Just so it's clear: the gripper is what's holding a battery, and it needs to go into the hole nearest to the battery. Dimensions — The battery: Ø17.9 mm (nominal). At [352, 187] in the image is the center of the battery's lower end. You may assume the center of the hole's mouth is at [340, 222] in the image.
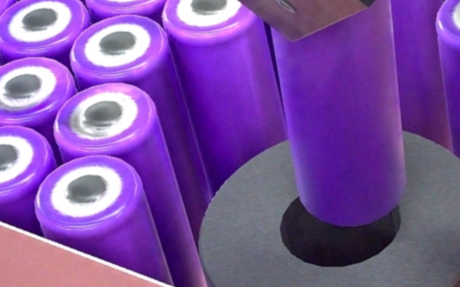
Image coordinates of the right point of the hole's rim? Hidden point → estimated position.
[401, 210]
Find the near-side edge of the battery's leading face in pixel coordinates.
[360, 229]
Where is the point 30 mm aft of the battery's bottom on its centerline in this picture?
[336, 61]
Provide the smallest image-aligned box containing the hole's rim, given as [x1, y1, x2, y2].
[279, 179, 401, 267]
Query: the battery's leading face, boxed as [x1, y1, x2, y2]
[298, 147, 406, 229]
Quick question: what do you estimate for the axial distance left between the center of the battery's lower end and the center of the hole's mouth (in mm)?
6 mm
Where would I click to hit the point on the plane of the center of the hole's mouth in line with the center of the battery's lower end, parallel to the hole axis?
[357, 214]
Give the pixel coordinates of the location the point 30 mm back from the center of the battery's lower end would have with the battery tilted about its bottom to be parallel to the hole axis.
[326, 49]
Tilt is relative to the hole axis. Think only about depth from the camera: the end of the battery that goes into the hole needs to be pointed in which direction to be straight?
Toward the camera
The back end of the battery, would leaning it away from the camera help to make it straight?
Yes
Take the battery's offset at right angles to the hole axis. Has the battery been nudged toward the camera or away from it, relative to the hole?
Away from it
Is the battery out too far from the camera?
Yes
